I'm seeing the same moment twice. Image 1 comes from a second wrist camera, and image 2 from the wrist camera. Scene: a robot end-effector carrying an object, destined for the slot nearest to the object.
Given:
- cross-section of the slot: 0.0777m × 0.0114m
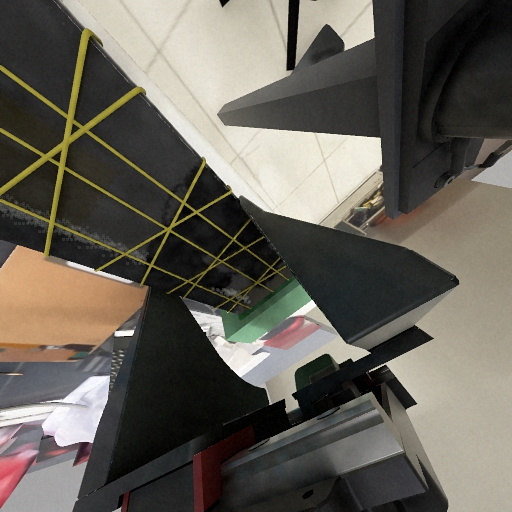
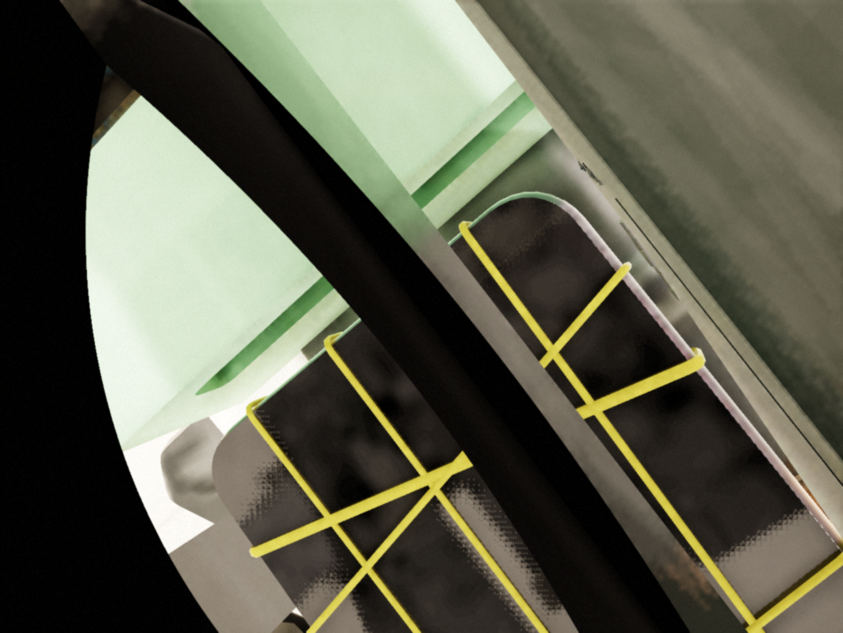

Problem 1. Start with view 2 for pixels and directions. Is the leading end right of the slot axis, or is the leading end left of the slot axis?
Left

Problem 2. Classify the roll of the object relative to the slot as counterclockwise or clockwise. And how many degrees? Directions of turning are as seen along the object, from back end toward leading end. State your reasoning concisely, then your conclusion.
Across its leading end, its midline runs from [222, 429] to [503, 189]
Matched to the slot, that would run from [223, 429] to [503, 189]
So it's rolled about 1° clockwise
Final answer: Clockwise, 1 deg

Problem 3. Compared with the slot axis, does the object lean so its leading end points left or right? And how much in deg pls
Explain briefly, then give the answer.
Leading end at [351, 319]
30 mm back along its center line: [467, 473]
If it were straight, that would be at [468, 472]
The difference has a component of 1.5 px left
At about 6.51 px/mm, that's 1.5 / 6.51 = 0.2 mm
Its back end leans asin(0.2 / 30) = 0° that way
Final answer: 0 deg
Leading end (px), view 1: [268, 290]
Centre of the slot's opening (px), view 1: [265, 295]
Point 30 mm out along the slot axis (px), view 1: [247, 285]
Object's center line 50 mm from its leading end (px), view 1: [234, 270]
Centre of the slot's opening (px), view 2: [362, 251]
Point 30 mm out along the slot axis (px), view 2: [479, 401]
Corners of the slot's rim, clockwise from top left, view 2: [188, 398], [547, 70], [558, 85], [226, 385]
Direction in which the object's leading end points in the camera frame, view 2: [-0.60, -0.79, 0.11]
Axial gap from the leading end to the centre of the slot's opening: 7.6 mm
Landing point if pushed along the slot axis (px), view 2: [322, 282]
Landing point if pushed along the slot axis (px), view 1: [272, 293]
